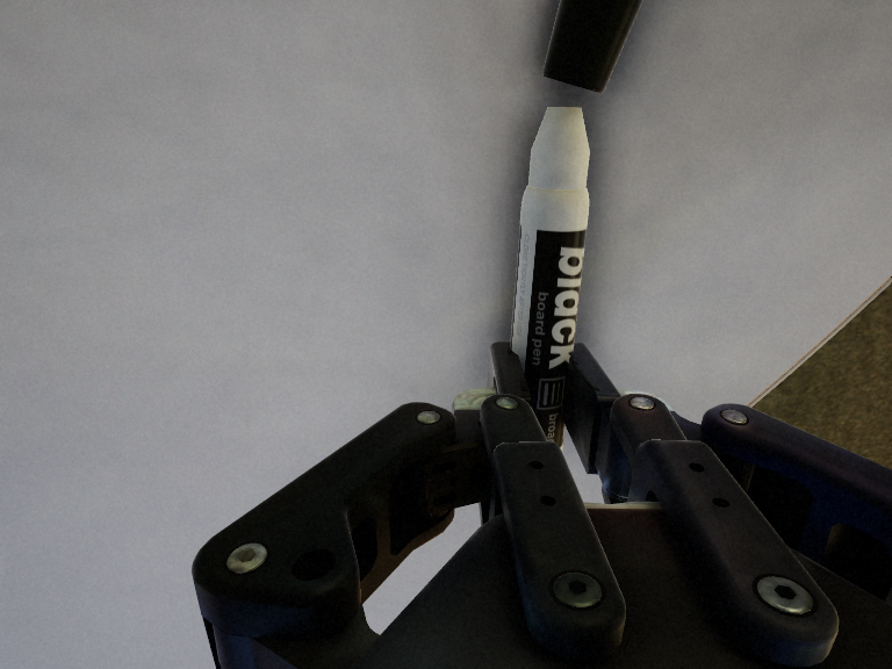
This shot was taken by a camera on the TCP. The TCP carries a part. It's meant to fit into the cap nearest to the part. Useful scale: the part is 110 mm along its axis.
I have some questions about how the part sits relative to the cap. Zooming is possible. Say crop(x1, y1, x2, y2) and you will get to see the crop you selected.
crop(390, 20, 650, 280)
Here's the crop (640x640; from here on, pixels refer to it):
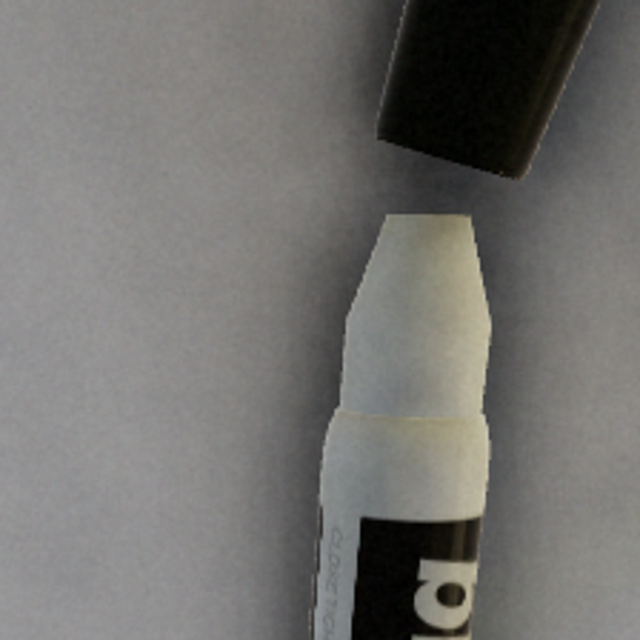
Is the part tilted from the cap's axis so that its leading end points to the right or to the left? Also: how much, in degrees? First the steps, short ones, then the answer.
Leading end at [428, 215]
30 mm back along its center line: [399, 519]
If it were straight, that would be at [331, 504]
The difference has a component of 68.9 px to the right
At about 9.35 px/mm, that's 68.9 / 9.35 = 7.4 mm
Its back end leans asin(7.4 / 30) = 14° that way, so its leading end points to the left
Answer: Left, 14 degrees
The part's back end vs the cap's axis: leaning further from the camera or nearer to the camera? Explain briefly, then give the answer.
If it were straight, the part would be seen about 91° from end-on
It's seen about 88° from end-on
Its back end leans 91 - 88 = 3° nearer to the camera, so its leading end points further from the camera
Answer: Nearer
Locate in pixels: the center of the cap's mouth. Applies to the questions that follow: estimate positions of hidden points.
[448, 156]
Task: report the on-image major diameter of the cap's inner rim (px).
152 px
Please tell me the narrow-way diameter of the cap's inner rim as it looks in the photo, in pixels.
4 px
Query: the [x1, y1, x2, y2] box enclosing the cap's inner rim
[375, 134, 521, 177]
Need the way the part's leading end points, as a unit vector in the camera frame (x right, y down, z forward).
[0.03, -0.93, -0.36]
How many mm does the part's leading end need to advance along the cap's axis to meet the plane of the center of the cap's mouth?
5.5 mm
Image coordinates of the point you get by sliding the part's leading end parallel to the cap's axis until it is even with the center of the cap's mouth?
[448, 156]
